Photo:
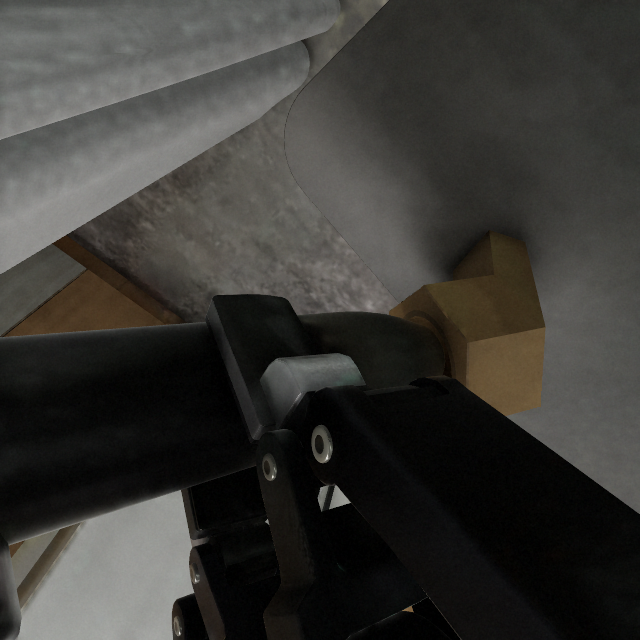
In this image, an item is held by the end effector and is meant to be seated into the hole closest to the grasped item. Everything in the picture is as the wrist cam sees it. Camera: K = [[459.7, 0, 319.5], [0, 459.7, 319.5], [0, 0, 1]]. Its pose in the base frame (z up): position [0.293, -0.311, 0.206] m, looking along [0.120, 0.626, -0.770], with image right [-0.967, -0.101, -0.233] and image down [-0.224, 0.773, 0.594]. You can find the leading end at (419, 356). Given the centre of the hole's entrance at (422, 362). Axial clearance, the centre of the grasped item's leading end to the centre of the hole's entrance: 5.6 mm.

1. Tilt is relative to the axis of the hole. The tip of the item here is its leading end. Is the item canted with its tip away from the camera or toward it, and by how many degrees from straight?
Tip away from the camera, 20.2°
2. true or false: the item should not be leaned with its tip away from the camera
true
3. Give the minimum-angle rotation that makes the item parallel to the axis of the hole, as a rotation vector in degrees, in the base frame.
[-9, 13, 13]
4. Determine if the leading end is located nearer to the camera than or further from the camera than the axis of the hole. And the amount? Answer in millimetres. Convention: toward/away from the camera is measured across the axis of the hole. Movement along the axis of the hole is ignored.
8 mm nearer
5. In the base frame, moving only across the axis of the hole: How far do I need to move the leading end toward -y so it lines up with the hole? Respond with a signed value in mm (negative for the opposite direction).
-7
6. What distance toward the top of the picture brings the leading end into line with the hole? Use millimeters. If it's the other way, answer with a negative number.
-2
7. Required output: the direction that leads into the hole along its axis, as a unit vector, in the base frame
[-0.83, 0.00, -0.56]
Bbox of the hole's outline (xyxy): [399, 316, 451, 408]
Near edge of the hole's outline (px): (449, 357)
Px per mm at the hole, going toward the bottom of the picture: 2.6
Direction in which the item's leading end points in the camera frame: [0.77, -0.07, 0.64]
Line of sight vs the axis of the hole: 59.1°
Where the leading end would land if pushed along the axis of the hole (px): (431, 354)
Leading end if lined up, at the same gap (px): (410, 364)
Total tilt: 20.2°
